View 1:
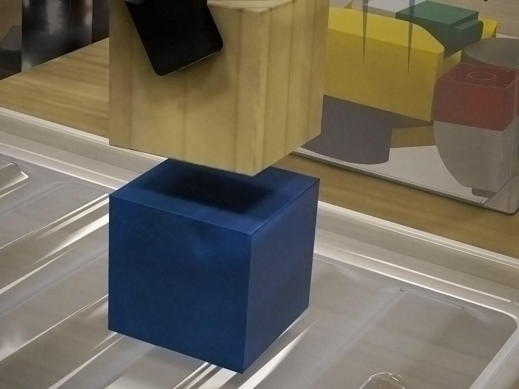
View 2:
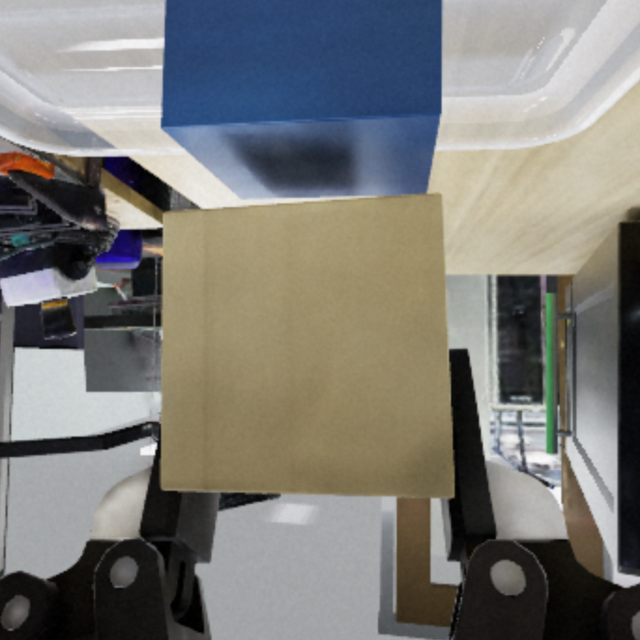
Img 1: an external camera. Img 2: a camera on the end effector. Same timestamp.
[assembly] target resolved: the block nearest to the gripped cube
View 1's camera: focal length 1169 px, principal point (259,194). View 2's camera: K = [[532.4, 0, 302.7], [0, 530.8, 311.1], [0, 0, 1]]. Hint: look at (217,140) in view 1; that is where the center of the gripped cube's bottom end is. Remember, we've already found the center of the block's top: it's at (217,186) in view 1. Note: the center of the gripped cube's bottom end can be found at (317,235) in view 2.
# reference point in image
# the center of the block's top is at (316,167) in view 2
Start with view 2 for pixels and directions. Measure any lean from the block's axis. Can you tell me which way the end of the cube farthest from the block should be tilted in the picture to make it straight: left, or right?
Left

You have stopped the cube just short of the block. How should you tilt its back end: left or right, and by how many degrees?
Left, 2°
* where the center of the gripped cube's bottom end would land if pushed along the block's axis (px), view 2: (319,165)
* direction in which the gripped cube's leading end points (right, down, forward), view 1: [-0.05, 0.93, 0.36]
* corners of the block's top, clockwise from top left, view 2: (157,128), (443,113), (428,195), (240,200)
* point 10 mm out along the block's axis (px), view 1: (219,158)
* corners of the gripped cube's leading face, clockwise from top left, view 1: (107,145), (187,108), (321,134), (253,177)
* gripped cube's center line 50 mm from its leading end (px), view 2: (321,462)

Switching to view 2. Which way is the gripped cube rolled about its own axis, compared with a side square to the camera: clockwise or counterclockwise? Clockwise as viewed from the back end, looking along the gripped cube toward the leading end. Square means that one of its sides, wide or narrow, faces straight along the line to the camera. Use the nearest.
counterclockwise

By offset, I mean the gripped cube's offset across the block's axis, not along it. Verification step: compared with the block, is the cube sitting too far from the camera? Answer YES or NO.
NO

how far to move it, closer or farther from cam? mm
farther, 1.4 mm
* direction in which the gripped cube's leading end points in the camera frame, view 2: [-0.02, -1.00, 0.10]

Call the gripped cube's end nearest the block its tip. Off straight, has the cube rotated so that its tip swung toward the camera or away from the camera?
Away from the camera

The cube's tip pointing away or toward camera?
away
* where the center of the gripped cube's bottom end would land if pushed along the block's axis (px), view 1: (215,184)
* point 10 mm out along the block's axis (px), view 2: (315,210)
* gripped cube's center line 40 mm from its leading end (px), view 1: (221,20)

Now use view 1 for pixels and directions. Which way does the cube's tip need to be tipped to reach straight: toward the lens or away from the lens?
Away from the lens, by 3°.

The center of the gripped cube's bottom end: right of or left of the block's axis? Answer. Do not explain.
left
